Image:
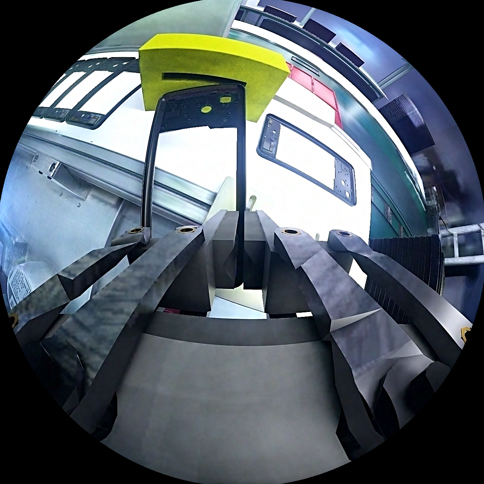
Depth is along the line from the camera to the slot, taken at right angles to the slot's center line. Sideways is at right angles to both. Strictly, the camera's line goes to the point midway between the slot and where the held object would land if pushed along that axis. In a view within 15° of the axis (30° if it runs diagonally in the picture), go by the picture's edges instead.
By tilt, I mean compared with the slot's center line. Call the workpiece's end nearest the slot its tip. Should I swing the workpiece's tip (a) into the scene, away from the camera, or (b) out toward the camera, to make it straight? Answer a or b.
a

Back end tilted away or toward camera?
away

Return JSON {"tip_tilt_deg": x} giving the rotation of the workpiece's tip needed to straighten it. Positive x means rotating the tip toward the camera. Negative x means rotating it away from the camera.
{"tip_tilt_deg": -10}

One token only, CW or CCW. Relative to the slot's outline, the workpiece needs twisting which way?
CW

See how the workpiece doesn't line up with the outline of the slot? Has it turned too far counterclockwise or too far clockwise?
counterclockwise

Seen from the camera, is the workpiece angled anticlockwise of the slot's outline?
Yes

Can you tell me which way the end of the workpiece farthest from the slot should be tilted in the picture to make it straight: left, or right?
Left
